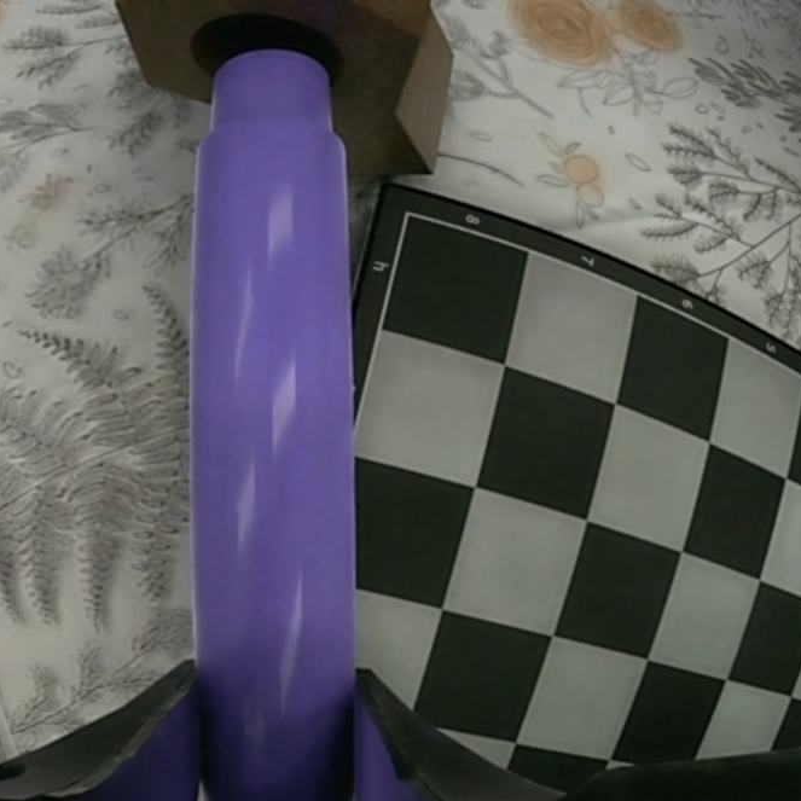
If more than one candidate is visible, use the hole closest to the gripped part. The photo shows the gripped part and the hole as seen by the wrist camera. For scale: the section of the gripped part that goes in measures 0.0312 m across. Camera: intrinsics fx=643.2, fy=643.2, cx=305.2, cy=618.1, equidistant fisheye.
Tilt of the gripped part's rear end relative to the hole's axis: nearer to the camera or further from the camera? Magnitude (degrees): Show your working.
If it were straight, the gripped part would be seen about 58° from end-on
It's seen about 55° from end-on
Its rear end leans 58 - 55 = 3° nearer to the camera, so its leading end points further from the camera
Final answer: nearer, 3°
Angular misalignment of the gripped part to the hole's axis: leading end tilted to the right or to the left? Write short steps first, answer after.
Leading end at (271, 77)
50 mm back along its center line: (270, 276)
If it were straight, that would be at (224, 275)
The difference has a component of 45.3 px to the right
At about 4.93 px/mm, that's 45.3 / 4.93 = 9.2 mm
Its rear end leans asin(9.2 / 50) = 11° that way, so its leading end points to the left
Final answer: left
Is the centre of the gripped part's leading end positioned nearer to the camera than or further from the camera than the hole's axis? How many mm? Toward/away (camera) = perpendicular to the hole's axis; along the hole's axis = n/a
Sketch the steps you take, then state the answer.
Leading end at (271, 77), hole at (266, 58)
Gap along the axis ≈ 6.3 mm
Pushed straight in, it lands at (277, 57)
Its miss has a component of 3.3 px nearer to the camera
Scale that way ≈ 2.26 px/mm
Offset = 3.3 / 2.26 = 1.5 mm
Final answer: nearer, 1.5 mm
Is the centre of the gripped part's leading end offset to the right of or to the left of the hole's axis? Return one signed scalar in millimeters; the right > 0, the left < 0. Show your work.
Leading end at (271, 77), hole at (266, 58)
Gap along the axis ≈ 6.3 mm
Pushed straight in, it lands at (277, 57)
Its miss has a component of 9.6 px to the right
Scale that way ≈ 4.5 px/mm
Offset = 9.6 / 4.5 = 2.1 mm
Final answer: +2.1
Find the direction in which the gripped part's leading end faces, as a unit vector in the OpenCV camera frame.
[-0.01, -0.97, -0.23]
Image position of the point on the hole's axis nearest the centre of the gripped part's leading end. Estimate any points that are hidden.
(261, 78)
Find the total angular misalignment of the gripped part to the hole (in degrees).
11°
